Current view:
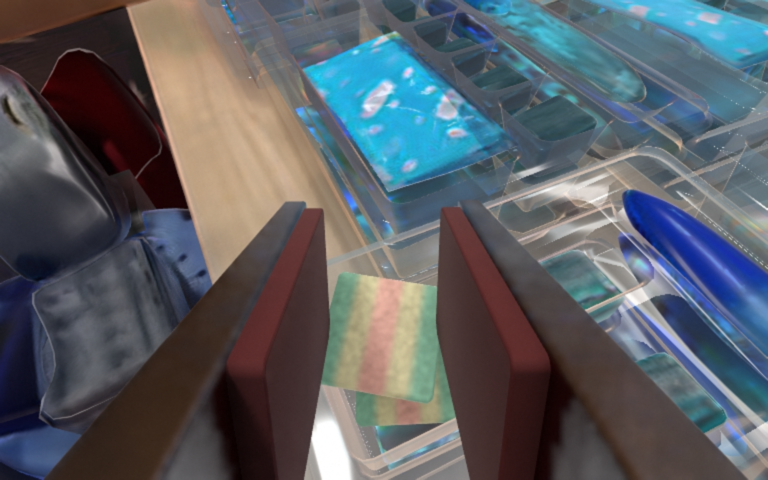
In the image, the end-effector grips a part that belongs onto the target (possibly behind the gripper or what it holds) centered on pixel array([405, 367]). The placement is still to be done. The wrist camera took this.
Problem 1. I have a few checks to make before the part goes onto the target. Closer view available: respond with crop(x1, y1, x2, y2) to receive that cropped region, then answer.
crop(260, 210, 530, 480)
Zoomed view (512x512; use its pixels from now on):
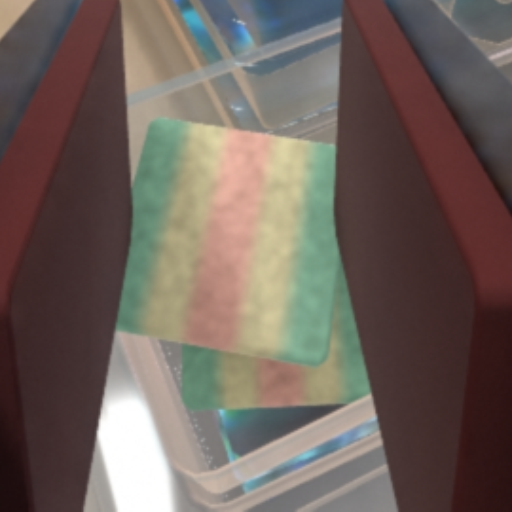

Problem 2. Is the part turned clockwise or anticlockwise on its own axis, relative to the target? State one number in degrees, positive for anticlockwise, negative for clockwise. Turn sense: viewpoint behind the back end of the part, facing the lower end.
-12

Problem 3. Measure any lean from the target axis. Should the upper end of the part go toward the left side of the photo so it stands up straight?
Yes

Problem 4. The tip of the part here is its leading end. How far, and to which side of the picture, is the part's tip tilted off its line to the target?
4° to the left

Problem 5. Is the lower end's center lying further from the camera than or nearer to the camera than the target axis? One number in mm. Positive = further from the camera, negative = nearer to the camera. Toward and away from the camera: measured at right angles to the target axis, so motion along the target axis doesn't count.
0.5

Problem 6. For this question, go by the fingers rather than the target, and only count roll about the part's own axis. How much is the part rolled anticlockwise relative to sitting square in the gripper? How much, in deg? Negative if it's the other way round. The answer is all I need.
-11

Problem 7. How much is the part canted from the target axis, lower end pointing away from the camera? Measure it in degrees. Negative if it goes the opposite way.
4

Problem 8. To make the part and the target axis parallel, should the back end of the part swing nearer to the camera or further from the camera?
further
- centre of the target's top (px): (276, 298)
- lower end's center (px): (231, 238)
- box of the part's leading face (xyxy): [98, 127, 349, 371]
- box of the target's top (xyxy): [179, 205, 385, 406]
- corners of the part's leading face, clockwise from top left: (152, 127), (349, 159), (325, 371), (98, 329)
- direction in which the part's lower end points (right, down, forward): [-0.01, 0.58, 0.82]
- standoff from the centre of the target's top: 14.2 mm
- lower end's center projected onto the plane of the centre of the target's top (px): (240, 298)
